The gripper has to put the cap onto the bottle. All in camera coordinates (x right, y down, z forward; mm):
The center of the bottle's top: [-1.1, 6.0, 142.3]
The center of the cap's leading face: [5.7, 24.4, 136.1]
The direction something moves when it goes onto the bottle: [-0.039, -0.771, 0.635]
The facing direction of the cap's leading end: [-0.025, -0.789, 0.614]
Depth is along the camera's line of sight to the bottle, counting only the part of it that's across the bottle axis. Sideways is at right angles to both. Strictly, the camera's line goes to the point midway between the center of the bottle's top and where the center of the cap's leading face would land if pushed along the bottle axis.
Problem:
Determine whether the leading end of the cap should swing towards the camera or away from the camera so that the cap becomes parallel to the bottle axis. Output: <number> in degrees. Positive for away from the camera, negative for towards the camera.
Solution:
1
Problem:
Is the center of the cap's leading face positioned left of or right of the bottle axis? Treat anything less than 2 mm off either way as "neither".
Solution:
Right
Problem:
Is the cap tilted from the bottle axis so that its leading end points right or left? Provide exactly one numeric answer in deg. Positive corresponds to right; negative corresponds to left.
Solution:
1
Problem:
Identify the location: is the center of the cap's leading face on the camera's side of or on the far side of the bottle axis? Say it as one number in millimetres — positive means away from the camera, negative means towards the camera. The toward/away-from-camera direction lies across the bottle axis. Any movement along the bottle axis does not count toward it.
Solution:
7.1
